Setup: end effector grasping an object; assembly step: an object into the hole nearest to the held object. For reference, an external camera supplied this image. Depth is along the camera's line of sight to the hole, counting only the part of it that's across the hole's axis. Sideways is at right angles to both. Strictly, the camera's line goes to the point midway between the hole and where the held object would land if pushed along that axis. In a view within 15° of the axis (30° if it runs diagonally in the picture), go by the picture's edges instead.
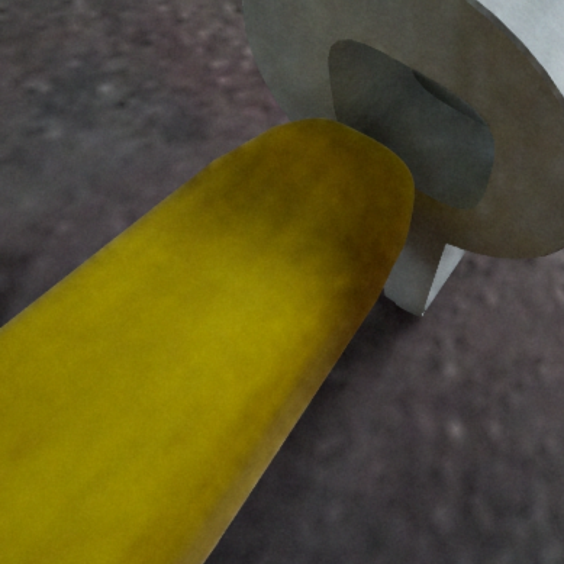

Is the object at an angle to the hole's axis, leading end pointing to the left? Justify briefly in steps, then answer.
Leading end at [364, 166]
50 mm back along its center line: [119, 440]
If it were straight, that would be at [107, 431]
The difference has a component of 15.0 px to the right
At about 8.38 px/mm, that's 15.0 / 8.38 = 1.8 mm
Its tail end leans asin(1.8 / 50) = 2° that way, so its leading end points to the left
Answer: Yes
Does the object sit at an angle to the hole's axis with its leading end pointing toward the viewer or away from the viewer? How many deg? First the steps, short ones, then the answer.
If it were straight, the object would be seen about 66° from end-on
It's seen about 62° from end-on
Its tail end leans 66 - 62 = 4° toward the viewer, so its leading end points away from the viewer
Answer: 4° away
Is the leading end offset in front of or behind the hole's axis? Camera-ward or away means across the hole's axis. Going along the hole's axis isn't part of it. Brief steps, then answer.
Leading end at [364, 166], hole at [409, 134]
Gap along the axis ≈ 2.5 mm
Pushed straight in, it lands at [373, 157]
Its miss has a component of 41.0 px away from the viewer
Scale that way ≈ 2.6 px/mm
Offset = 41.0 / 2.6 = 15.8 mm
Answer: Behind
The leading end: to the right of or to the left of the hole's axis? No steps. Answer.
Left
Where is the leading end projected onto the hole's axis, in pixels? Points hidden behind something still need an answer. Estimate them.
[400, 143]
